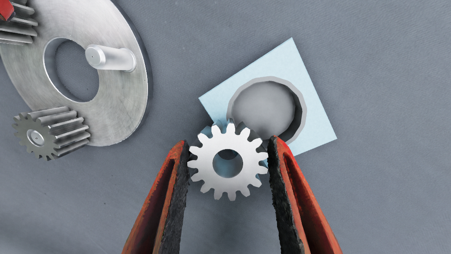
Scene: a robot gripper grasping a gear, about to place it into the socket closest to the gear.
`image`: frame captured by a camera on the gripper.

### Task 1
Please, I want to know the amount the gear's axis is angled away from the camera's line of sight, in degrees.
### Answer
17°
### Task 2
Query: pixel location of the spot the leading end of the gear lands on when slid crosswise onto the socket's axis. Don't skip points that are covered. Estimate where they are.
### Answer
[265, 120]
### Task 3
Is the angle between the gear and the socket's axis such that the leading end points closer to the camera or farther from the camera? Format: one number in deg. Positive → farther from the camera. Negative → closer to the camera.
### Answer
11
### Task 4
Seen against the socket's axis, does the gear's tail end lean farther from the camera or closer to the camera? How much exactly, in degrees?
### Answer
closer, 11°
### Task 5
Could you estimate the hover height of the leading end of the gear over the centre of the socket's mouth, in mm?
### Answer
6.3 mm
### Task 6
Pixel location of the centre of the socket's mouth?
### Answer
[264, 117]
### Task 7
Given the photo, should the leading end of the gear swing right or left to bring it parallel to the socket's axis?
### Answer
right
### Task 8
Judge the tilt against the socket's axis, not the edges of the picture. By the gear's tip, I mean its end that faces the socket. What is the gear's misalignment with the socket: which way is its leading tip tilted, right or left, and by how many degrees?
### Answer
Left, 7 degrees
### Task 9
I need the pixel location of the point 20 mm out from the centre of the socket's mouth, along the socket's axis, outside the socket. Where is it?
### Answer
[268, 127]
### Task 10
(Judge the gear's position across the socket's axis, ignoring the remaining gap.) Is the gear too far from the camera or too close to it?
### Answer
Too far from the camera, by 21.6 mm.
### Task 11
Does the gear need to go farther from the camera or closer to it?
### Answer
Closer to the camera, by 21.6 mm.
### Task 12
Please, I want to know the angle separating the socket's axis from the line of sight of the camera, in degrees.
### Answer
17°
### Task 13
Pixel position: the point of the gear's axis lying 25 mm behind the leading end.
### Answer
[227, 163]
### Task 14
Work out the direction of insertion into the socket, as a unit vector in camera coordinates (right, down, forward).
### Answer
[0.15, -0.33, 0.93]
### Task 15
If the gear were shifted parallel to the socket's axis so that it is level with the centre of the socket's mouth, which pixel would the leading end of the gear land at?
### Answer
[229, 144]
